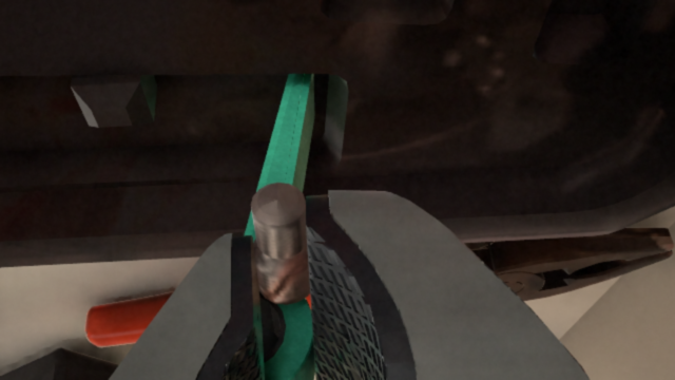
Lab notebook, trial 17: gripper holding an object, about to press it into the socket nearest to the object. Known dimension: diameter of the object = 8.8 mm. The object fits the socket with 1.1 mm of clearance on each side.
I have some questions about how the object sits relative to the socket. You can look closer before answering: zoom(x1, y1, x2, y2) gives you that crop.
zoom(130, 100, 410, 380)
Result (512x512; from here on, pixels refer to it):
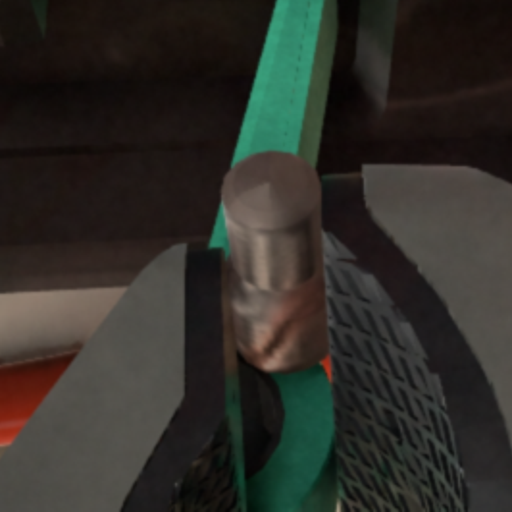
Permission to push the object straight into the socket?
No. Tilt the object's tail end 6° to the near side, pivoting on its leading end. Move the object 7.7 mm left and 5.6 mm to the near side. Then slide it straight in.
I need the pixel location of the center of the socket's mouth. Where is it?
(206, 417)
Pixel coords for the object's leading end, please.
(286, 333)
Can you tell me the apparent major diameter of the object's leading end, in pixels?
108 px
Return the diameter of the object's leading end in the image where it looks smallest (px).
91 px
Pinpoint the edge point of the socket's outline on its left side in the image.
(136, 432)
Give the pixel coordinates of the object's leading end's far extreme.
(277, 288)
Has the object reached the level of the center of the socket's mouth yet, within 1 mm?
yes
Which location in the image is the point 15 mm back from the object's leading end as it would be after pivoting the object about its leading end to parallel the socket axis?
(276, 242)
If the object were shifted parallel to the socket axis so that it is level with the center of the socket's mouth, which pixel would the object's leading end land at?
(287, 337)
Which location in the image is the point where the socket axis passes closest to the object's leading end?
(205, 413)
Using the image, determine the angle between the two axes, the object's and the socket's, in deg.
6°
